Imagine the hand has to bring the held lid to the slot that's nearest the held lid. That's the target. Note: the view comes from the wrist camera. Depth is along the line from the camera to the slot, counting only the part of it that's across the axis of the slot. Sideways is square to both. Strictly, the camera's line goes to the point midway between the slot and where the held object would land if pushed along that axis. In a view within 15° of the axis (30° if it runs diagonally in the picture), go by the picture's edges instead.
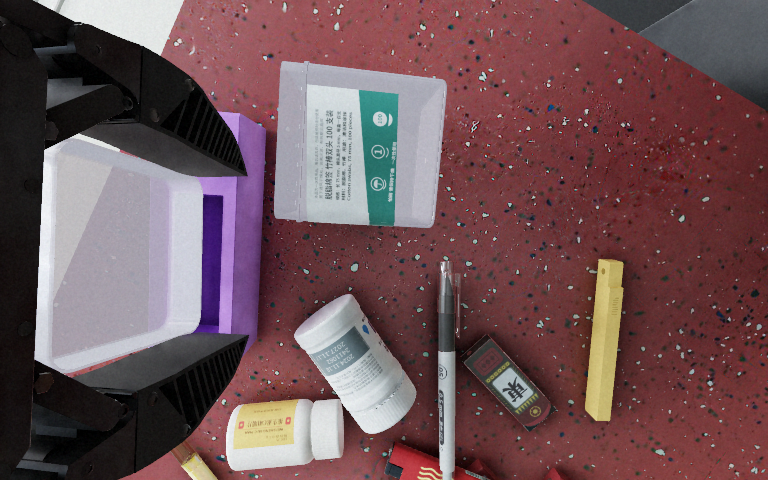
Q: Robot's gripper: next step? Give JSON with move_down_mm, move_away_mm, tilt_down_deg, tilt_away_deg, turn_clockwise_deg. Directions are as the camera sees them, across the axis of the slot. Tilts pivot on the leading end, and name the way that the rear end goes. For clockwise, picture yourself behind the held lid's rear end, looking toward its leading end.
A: {"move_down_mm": 9.0, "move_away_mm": 3.6, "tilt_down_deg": 11, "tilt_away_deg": -5, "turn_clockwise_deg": 5}
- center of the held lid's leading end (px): (185, 254)
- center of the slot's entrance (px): (197, 269)
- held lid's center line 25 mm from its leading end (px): (146, 254)
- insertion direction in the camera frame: [-0.03, -0.12, 0.99]
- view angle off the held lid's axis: 34°
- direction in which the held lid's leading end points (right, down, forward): [0.13, 0.04, 0.99]
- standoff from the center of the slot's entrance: 11.9 mm
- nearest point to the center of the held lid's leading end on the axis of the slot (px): (186, 274)
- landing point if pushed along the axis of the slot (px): (196, 250)
